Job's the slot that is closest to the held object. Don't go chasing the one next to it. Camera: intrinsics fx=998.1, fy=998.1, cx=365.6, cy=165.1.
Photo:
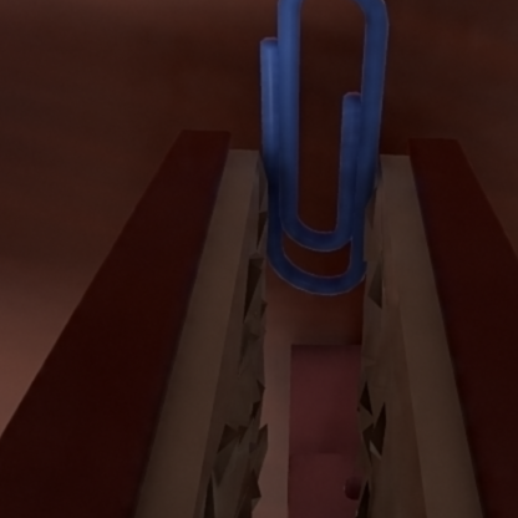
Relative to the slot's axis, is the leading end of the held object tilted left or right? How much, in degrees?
right, 1°

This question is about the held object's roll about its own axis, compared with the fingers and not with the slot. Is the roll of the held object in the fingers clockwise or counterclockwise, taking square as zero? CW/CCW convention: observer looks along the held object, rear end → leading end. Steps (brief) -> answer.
Across its leading end, its midline runs from (277, 282) to (352, 299)
Square in the fingers, that would run from (275, 289) to (354, 291)
So it's rolled about 14° clockwise
Final answer: clockwise

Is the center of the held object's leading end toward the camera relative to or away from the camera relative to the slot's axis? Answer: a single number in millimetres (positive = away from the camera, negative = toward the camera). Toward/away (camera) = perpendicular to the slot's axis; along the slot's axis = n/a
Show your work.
Leading end at (315, 290), slot at (389, 488)
Gap along the axis ≈ 29.7 mm
Pushed straight in, it lands at (304, 470)
Its miss has a component of 5.7 px away from the camera
Scale that way ≈ 9.81 px/mm
Offset = 5.7 / 9.81 = 0.6 mm
Final answer: 0.6

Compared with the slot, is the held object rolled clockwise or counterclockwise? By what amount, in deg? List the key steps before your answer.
Across its leading end, its midline runs from (277, 282) to (352, 299)
Matched to the slot, that would run from (275, 290) to (354, 291)
So it's rolled about 15° clockwise
Final answer: clockwise, 15°

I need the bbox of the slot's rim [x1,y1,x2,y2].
[343, 476, 434, 500]

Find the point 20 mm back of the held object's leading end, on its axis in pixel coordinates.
(321, 79)

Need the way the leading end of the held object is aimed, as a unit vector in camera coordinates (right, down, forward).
[-0.06, 0.73, 0.68]
